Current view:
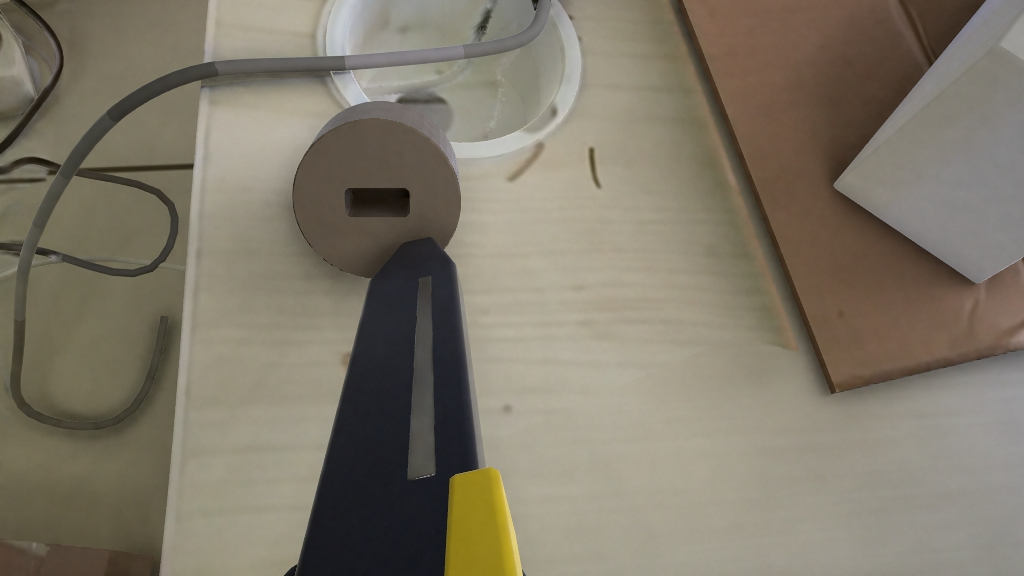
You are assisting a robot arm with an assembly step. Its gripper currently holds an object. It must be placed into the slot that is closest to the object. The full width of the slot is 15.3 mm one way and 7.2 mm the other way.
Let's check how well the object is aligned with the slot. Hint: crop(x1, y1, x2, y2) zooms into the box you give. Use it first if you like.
crop(310, 120, 540, 350)
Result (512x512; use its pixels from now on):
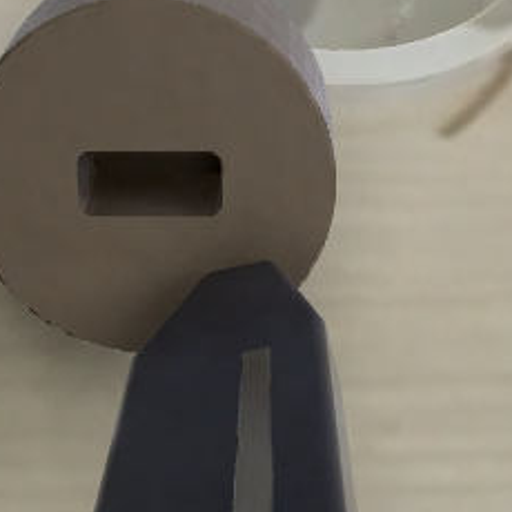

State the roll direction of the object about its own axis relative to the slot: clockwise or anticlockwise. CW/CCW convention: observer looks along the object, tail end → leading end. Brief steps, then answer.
Across its leading end, its midline runs from [201, 285] to [281, 268]
Matched to the slot, that would run from [200, 276] to [282, 276]
So it's rolled about 13° anticlockwise
Answer: Anticlockwise

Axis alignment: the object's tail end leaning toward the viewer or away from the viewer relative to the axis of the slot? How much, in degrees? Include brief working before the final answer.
If it were straight, the object would be seen about 20° from end-on
It's seen about 21° from end-on
Its tail end leans 21 - 20 = 1° away from the viewer, so its leading end points toward the viewer
Answer: Away, 1°

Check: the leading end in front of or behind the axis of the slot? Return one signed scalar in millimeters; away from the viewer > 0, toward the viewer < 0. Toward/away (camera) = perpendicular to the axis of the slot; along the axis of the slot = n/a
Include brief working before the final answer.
Leading end at [241, 276], slot at [150, 184]
Gap along the axis ≈ 4.6 mm
Pushed straight in, it lands at [242, 262]
Its miss has a component of 63.1 px away from the viewer
Scale that way ≈ 8.81 px/mm
Offset = 63.1 / 8.81 = 7.2 mm
Answer: 7.2
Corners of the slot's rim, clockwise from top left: [75, 151], [221, 151], [222, 216], [79, 216]
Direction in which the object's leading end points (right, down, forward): [-0.09, -0.40, 0.91]
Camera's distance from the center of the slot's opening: 19.7 cm
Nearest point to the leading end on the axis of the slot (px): [147, 196]
